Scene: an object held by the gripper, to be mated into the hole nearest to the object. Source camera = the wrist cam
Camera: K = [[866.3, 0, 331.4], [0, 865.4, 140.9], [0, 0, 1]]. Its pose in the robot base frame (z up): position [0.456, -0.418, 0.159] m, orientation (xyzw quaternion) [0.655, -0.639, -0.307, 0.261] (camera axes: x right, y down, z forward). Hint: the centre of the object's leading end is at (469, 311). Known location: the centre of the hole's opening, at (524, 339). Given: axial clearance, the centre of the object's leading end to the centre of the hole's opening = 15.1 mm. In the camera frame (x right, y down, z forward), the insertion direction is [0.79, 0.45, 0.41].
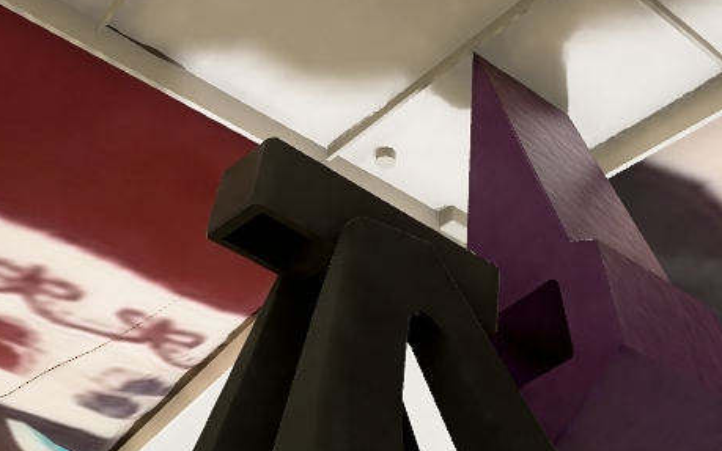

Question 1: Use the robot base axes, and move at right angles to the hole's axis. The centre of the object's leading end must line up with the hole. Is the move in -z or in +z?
-z
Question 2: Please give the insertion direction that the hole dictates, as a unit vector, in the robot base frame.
[-0.61, -0.79, 0.00]
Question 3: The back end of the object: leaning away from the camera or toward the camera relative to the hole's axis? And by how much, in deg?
0°
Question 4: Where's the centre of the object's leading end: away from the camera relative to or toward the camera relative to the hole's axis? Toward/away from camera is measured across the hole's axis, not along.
toward
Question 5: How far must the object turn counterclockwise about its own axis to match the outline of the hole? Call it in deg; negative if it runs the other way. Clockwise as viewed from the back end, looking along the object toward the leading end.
+12
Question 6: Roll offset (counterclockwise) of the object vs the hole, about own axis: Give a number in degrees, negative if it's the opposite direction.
-12
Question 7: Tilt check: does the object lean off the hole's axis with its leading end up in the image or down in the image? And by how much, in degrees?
2° down
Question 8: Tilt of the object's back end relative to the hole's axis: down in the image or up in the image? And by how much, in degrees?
2° up
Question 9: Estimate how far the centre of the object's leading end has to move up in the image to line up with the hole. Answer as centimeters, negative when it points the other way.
+0.01
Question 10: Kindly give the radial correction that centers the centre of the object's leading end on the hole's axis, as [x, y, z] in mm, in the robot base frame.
[-2.0, 1.6, -2.3]
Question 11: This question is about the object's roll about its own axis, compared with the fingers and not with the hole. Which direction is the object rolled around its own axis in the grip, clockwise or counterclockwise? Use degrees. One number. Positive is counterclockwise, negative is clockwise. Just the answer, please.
-8
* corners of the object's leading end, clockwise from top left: (442, 292), (504, 265), (501, 333), (436, 357)
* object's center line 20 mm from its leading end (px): (371, 257)
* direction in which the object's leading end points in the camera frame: [0.78, 0.48, 0.40]
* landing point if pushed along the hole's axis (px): (537, 346)
